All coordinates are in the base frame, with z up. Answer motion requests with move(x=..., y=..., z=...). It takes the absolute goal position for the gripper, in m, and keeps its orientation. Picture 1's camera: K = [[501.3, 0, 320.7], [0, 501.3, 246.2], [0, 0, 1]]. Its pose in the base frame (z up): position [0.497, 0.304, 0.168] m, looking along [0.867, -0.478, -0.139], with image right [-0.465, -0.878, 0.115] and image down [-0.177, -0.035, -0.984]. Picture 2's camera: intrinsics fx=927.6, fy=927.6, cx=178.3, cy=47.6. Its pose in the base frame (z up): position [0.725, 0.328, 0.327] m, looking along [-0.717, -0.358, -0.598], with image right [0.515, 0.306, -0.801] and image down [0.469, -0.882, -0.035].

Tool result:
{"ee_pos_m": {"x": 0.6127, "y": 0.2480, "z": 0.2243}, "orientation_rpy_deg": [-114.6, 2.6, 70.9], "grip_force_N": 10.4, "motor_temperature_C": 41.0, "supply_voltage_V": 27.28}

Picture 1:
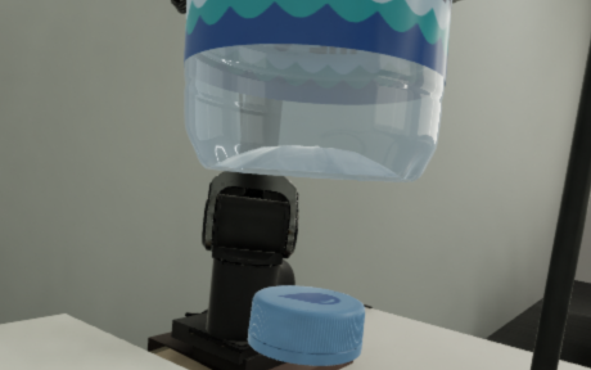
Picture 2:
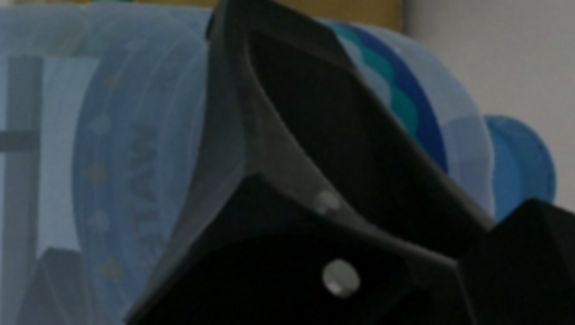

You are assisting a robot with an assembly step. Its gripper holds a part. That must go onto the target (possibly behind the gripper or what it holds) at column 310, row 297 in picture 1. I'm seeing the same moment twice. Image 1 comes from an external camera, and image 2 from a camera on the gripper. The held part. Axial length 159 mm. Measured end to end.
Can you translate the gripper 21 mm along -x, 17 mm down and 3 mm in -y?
move(x=0.5917, y=0.2450, z=0.2073)
